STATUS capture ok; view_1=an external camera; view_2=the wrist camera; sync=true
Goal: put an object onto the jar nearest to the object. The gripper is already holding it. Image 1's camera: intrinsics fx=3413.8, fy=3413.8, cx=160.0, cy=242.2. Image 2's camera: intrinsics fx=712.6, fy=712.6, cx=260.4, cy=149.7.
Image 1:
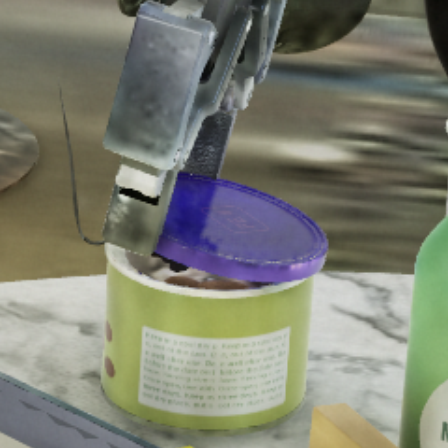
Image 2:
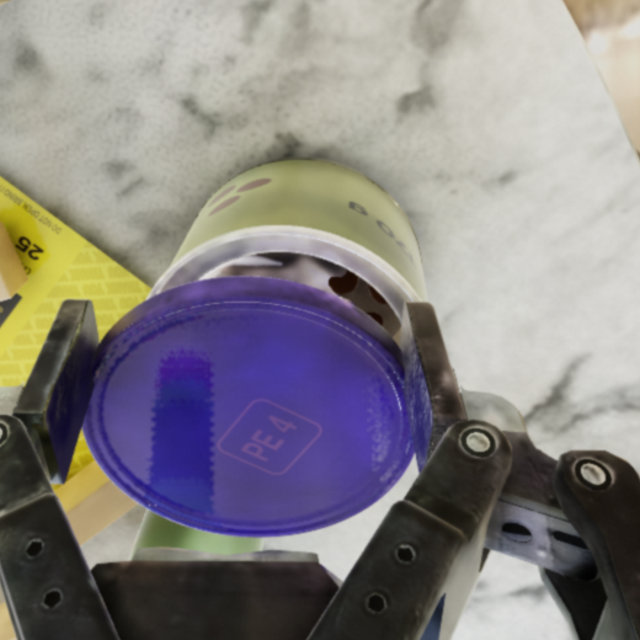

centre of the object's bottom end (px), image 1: (218, 233)
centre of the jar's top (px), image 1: (212, 246)
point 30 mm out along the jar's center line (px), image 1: (216, 176)
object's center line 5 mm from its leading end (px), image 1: (221, 222)
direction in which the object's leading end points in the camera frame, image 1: [-0.25, 0.90, 0.36]
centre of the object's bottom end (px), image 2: (250, 407)
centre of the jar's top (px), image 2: (283, 375)
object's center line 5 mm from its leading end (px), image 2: (249, 422)
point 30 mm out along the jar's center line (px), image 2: (269, 451)
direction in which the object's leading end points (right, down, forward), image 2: [0.04, -0.46, 0.89]
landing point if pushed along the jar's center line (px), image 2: (255, 386)
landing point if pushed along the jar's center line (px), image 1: (217, 255)
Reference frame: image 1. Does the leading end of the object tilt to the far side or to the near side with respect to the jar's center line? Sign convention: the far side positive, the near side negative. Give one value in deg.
-2
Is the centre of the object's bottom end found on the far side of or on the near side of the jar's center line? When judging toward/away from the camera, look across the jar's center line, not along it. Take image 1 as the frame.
near side
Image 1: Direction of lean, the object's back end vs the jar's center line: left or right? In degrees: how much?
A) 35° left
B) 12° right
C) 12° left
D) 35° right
B
